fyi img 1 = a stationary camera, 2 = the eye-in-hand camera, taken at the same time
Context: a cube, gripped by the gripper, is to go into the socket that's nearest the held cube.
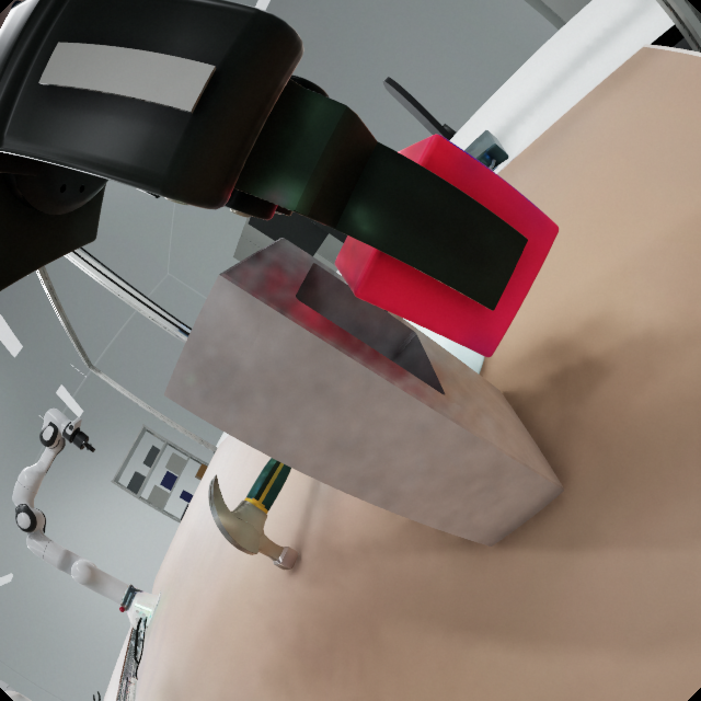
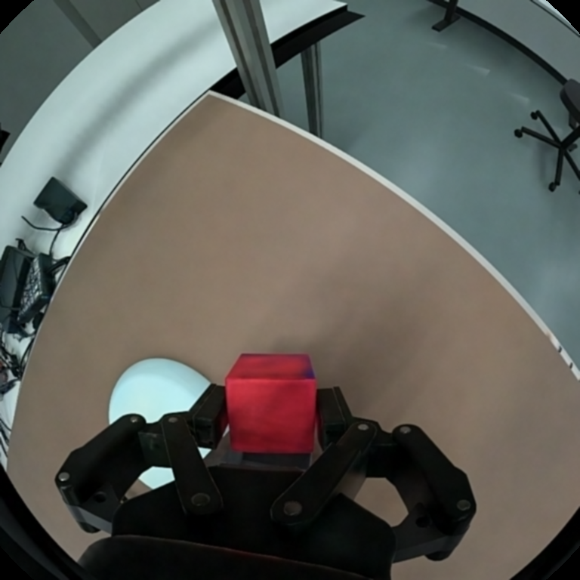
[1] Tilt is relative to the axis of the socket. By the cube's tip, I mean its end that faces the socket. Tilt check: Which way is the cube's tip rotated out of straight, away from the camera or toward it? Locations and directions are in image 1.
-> The tip is rotated 2° toward the camera.

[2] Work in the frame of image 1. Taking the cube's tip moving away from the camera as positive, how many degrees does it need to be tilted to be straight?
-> 2°

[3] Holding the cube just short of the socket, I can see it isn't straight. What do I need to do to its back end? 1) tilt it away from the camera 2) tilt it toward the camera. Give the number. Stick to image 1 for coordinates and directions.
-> 2

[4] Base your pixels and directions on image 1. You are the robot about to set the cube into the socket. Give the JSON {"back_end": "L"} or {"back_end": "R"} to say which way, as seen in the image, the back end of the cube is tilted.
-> {"back_end": "L"}

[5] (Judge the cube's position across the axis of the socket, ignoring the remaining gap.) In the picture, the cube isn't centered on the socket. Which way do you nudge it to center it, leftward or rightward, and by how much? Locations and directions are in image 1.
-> Leftward, 6.7 mm

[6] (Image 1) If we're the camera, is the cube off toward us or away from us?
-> away from us

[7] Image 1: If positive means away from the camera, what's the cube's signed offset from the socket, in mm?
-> +2.5 mm

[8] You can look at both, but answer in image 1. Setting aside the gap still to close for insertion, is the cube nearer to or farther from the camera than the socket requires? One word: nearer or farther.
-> farther
